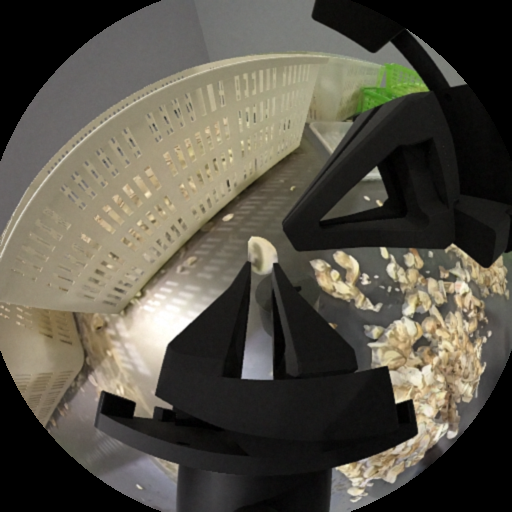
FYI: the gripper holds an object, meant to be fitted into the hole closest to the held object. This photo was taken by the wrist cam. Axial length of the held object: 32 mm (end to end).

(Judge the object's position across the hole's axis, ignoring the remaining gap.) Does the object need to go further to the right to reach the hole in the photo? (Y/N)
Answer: Y
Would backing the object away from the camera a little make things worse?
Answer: No
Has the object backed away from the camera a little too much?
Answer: No
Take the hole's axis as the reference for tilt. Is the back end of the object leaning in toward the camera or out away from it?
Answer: toward
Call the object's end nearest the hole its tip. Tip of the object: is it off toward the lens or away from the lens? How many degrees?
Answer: Away from the lens, 10.5°
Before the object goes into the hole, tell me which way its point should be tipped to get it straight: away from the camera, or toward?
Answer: Toward
